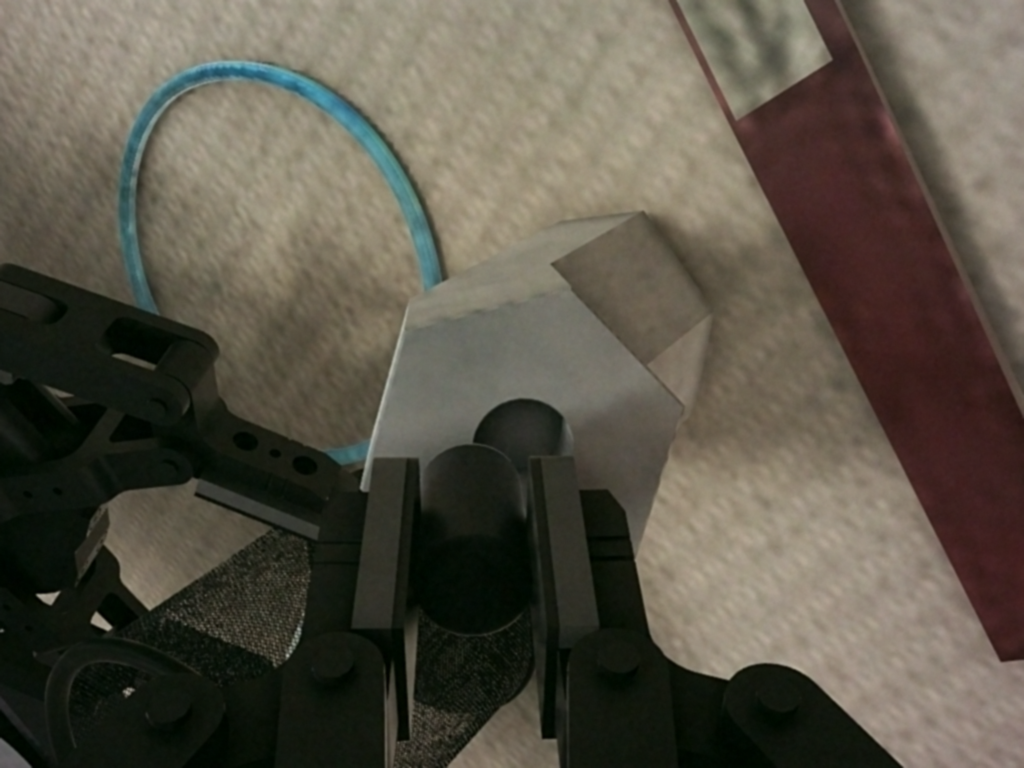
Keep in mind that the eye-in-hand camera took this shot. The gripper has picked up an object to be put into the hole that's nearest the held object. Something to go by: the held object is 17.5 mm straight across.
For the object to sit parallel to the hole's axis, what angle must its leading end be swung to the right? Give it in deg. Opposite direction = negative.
-3
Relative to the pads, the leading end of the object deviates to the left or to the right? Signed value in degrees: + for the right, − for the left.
-1
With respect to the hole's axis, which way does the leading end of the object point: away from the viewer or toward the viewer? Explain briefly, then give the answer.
If it were straight, the object would be seen about 17° from end-on
It's seen about 29° from end-on
Its rear end leans 29 - 17 = 12° away from the viewer, so its leading end points toward the viewer
=> toward
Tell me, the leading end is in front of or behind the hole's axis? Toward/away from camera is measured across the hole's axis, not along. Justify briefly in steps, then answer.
Leading end at [470, 485], hole at [523, 448]
Gap along the axis ≈ 10.1 mm
Pushed straight in, it lands at [468, 469]
Its miss has a component of 10.6 px away from the viewer
Scale that way ≈ 5.35 px/mm
Offset = 10.6 / 5.35 = 2.0 mm
=> behind
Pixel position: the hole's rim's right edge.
[573, 438]
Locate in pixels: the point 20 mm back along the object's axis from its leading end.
[472, 548]
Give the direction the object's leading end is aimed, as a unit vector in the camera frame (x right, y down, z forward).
[-0.05, -0.41, 0.91]
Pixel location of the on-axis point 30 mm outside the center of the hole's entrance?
[537, 498]
